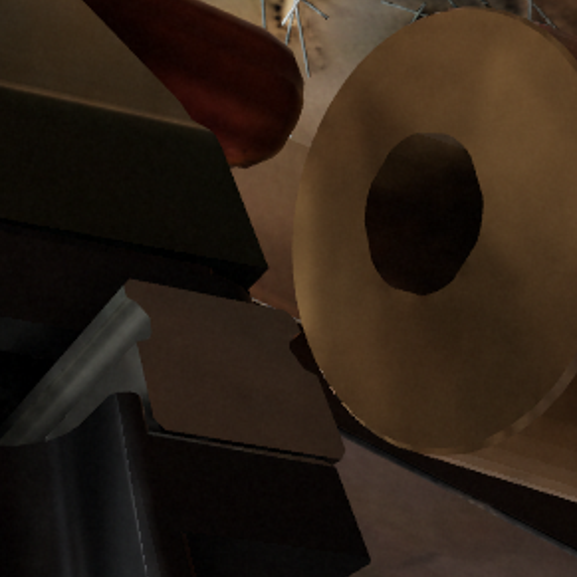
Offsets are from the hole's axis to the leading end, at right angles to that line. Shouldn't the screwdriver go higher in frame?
No
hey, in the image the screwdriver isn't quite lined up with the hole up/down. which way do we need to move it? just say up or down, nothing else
down
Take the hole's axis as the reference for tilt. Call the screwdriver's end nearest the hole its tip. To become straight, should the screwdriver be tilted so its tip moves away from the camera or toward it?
It should be tilted so its tip moves away from the camera.
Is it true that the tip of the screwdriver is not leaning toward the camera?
No
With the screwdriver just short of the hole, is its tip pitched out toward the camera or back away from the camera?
Out toward the camera
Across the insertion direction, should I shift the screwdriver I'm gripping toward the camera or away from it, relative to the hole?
I should shift it toward the camera.
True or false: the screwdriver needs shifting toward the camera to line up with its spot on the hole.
True
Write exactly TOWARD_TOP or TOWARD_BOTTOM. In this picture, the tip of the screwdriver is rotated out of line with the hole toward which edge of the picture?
TOWARD_BOTTOM
